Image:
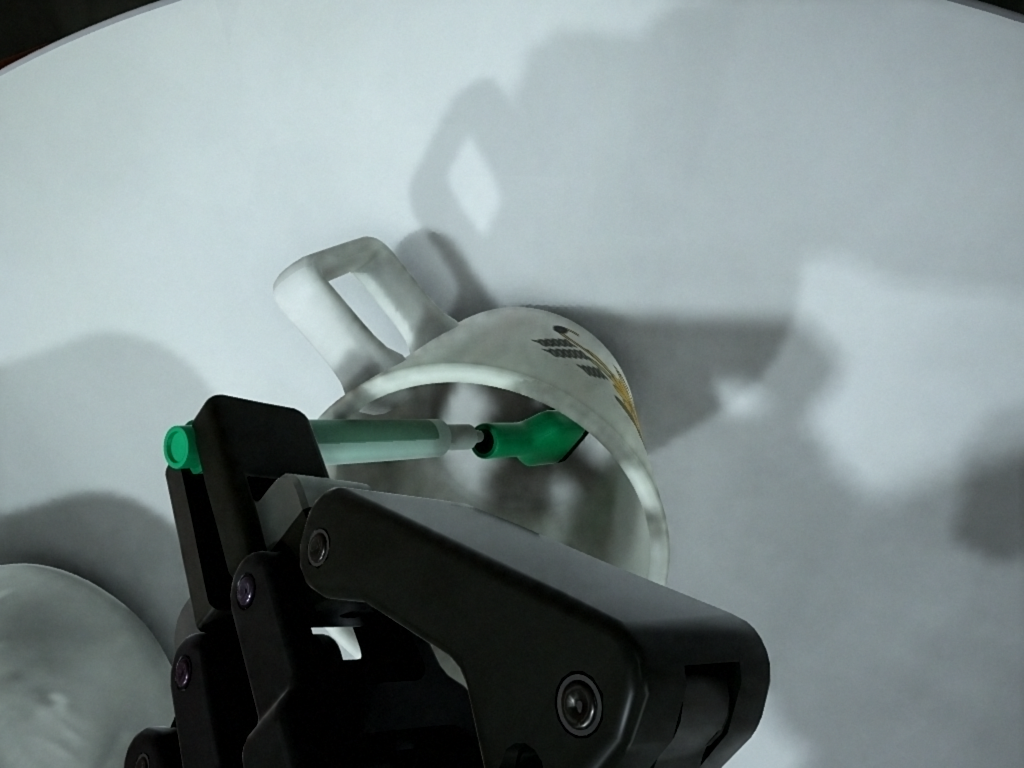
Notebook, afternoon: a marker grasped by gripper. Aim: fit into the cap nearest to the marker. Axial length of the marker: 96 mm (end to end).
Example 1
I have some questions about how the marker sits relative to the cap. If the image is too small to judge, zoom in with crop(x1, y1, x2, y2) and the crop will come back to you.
crop(400, 390, 530, 520)
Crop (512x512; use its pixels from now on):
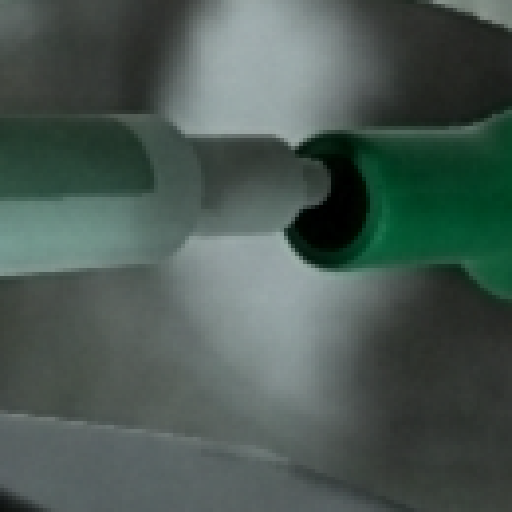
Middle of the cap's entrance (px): [328, 201]
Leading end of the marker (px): [337, 181]
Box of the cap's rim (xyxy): [289, 151, 368, 251]
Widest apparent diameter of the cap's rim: 100 px
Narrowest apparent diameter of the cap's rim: 79 px
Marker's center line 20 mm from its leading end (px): [159, 188]
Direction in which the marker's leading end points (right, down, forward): [0.57, 0.03, 0.82]
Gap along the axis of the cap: 0.8 mm
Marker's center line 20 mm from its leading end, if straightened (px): [157, 190]
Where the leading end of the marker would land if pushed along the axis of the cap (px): [344, 181]
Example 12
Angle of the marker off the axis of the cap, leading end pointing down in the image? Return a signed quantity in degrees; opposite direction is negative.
1
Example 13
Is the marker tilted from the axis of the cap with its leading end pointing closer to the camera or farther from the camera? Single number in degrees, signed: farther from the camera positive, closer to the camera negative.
0
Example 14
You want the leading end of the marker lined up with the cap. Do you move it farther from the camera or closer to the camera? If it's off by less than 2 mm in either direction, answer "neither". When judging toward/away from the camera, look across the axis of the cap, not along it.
neither
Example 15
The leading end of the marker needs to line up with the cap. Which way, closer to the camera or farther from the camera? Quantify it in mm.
1.5 mm farther
